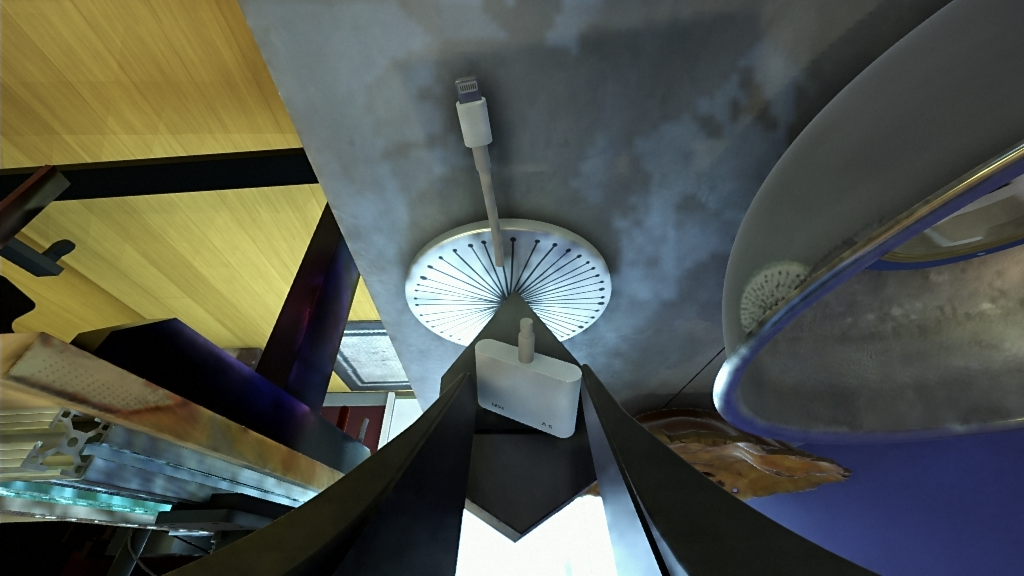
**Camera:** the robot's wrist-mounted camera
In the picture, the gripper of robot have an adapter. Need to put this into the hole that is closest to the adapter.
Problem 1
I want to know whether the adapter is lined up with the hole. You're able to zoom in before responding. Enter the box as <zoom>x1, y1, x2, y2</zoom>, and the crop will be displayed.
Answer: <zoom>400, 290, 600, 490</zoom>
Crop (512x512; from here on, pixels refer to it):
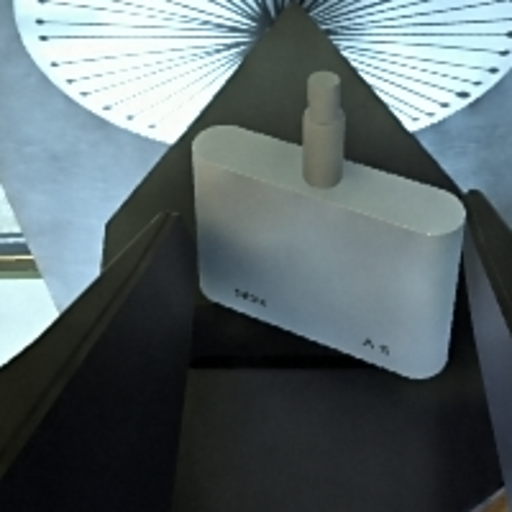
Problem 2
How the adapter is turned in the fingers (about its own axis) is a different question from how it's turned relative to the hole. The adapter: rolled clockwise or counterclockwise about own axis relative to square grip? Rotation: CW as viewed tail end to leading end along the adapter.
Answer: Clockwise
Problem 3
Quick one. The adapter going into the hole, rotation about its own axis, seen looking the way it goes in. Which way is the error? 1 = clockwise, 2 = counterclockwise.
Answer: 1
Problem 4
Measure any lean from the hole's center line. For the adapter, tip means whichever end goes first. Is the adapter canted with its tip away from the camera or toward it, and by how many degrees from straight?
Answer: Tip toward the camera, 22°
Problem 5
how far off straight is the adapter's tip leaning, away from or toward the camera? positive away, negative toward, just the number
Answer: -22°
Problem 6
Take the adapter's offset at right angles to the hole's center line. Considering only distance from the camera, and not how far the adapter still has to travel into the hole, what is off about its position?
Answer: It is too far from the camera
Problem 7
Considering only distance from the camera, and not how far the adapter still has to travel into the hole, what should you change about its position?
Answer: Move it closer to the camera
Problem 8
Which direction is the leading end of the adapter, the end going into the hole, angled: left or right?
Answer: right
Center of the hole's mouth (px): (302, 336)
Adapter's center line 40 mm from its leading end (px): (325, 87)
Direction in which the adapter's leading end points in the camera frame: [-0.01, 0.87, 0.49]
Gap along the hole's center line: 0.007 m
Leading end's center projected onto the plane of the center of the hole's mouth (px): (315, 331)
